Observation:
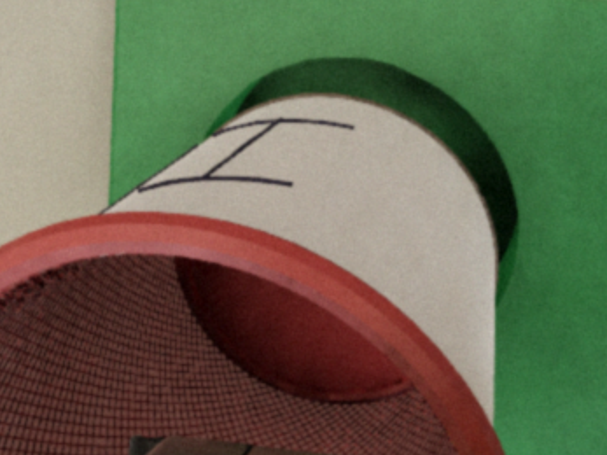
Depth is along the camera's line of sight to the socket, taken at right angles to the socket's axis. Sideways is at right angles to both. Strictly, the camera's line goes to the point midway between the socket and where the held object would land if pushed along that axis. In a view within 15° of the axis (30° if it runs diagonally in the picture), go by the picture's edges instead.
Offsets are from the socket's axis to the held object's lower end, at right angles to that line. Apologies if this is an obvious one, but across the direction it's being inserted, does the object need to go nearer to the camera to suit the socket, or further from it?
nearer
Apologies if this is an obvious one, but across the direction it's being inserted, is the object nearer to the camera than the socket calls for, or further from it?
further
